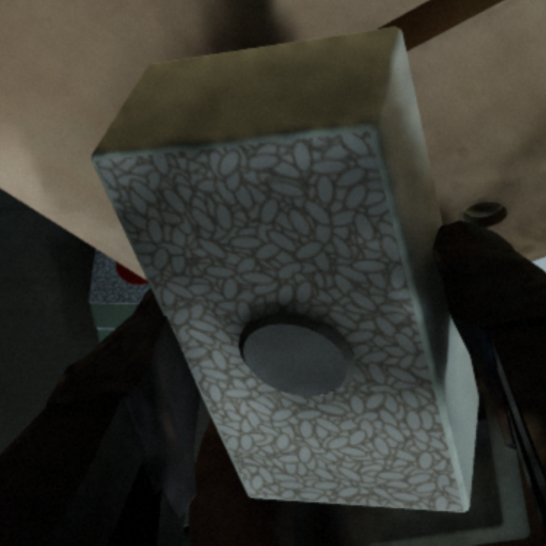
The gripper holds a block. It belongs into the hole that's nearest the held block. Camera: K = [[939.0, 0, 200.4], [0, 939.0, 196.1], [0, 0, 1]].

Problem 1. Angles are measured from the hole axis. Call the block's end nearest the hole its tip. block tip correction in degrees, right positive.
12

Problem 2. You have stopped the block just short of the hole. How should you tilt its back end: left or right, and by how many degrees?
Left, 12°

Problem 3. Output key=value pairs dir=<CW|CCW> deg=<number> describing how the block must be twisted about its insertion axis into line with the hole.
dir=CCW deg=8

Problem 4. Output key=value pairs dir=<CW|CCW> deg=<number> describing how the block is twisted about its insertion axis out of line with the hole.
dir=CW deg=8

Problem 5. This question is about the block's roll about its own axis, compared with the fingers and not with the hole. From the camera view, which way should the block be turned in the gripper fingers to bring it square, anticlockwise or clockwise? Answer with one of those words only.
anticlockwise

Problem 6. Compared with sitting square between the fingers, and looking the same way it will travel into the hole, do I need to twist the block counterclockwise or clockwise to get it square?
counterclockwise

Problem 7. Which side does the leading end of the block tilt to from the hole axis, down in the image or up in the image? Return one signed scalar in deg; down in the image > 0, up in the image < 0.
15

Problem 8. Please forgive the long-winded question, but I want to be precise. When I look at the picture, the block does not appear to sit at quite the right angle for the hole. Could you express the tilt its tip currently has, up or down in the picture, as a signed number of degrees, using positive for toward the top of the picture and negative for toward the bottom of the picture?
-15°

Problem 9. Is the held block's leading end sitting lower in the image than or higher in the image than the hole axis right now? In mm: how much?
Higher, 0.3 mm

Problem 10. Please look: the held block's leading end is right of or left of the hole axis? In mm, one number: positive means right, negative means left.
0.2

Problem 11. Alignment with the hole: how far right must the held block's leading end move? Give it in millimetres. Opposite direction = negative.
-0.2

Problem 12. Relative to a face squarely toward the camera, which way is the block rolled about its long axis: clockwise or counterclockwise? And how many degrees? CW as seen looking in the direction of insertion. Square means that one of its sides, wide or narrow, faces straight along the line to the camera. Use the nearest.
Clockwise, 24°

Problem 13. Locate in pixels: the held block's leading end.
[364, 448]

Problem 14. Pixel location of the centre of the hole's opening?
[387, 472]

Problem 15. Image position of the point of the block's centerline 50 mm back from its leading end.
[286, 214]

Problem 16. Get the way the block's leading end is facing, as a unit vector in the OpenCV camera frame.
[0.31, 0.78, 0.55]

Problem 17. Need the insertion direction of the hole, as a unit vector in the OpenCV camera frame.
[0.52, 0.54, 0.66]

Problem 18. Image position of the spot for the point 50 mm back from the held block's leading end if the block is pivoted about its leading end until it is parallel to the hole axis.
[208, 308]

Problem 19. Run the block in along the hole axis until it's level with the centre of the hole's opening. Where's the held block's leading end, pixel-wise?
[388, 470]
